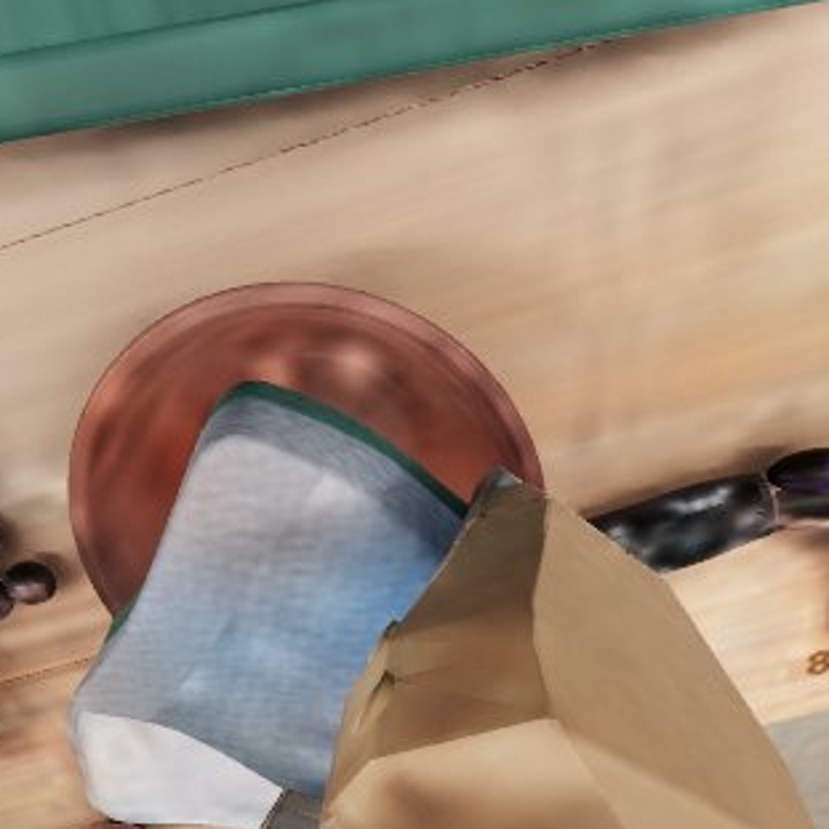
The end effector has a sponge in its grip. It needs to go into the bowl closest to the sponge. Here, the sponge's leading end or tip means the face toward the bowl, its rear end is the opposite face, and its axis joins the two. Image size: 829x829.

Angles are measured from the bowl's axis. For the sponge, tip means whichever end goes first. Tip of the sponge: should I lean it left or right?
Right.
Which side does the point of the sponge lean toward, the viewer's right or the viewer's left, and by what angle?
The viewer's left, 2°
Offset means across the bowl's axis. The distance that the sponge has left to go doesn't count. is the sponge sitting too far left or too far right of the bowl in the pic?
too far right
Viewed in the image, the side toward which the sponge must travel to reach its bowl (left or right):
Left
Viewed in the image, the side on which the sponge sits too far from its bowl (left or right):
Right
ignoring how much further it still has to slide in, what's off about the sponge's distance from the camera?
it's too close
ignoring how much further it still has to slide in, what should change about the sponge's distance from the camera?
make it farther
